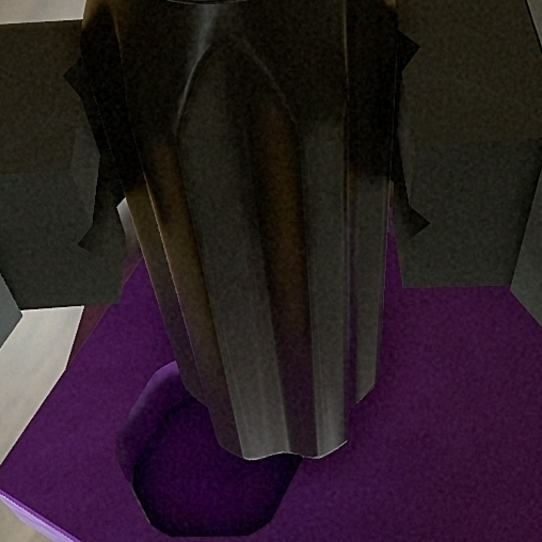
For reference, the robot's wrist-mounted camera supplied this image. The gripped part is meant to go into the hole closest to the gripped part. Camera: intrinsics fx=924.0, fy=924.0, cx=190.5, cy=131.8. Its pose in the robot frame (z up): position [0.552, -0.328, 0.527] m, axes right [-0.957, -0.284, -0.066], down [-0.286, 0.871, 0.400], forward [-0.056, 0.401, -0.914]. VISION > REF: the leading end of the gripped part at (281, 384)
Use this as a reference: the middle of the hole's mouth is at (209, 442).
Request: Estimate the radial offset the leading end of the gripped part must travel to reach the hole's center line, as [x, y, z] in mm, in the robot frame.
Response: [7.9, 5.6, 4.0]
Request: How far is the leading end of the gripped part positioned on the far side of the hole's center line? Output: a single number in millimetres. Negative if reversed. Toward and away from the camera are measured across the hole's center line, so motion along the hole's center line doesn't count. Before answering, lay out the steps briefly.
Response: Leading end at (281, 384), hole at (209, 442)
Gap along the axis ≈ 6.6 mm
Pushed straight in, it lands at (283, 404)
Its miss has a component of 23.5 px away from the camera
Scale that way ≈ 7.93 px/mm
Offset = 23.5 / 7.93 = 3.0 mm
Answer: 3.0
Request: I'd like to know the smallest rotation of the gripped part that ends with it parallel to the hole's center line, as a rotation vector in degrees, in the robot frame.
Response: [-3, -2, -1]
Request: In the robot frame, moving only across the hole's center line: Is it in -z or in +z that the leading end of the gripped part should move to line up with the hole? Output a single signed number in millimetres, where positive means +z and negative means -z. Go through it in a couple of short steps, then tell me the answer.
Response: Move right ≈ -10.0 mm, along [-0.88, -0.45, -0.14]
Move away from the camera ≈ -3.0 mm, along [0.33, -0.39, -0.86]
z: -10.0 × -0.14 + -3.0 × -0.86 = 4.0 mm
Answer: 4.0
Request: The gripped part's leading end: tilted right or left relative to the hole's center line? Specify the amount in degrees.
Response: 0 degrees
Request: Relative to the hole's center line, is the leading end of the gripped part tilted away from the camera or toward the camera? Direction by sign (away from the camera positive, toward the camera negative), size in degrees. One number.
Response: -3
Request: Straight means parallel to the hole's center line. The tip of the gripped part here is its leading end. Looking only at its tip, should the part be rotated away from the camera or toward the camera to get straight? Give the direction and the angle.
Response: Away from the camera, 3°
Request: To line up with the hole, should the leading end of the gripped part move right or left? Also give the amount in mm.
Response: Left, 10.0 mm
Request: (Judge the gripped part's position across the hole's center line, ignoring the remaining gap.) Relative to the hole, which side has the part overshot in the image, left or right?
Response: Right
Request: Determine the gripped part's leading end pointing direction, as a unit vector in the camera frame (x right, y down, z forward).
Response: [0.13, 0.65, 0.75]
